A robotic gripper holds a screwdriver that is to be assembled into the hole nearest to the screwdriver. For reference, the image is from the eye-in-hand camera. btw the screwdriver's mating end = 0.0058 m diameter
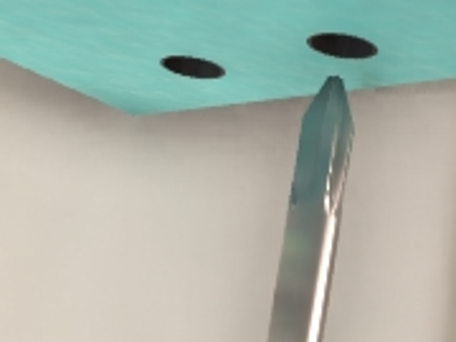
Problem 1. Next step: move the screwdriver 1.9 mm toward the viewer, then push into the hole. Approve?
No. Swing the screwdriver's back end 5° away from the viewer, pivoting on its leading end. Then make that move, and push it straight in.

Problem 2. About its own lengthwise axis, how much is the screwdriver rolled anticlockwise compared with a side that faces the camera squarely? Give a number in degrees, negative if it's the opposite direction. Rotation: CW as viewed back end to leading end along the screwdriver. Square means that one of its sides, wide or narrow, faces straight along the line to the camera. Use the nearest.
+30
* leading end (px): (335, 77)
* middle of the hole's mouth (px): (342, 46)
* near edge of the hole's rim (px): (343, 35)
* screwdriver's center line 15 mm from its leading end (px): (314, 212)
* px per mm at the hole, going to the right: 9.5
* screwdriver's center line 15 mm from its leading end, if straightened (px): (314, 216)
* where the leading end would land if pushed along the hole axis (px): (339, 52)
